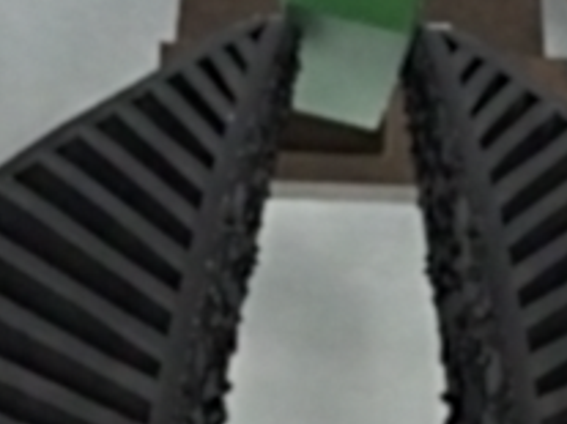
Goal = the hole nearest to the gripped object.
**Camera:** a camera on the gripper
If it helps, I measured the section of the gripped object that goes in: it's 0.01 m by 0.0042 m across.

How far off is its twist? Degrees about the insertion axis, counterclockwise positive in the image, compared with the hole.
-12
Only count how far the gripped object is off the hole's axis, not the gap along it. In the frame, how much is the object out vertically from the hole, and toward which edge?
2.3 mm, toward the bottom edge
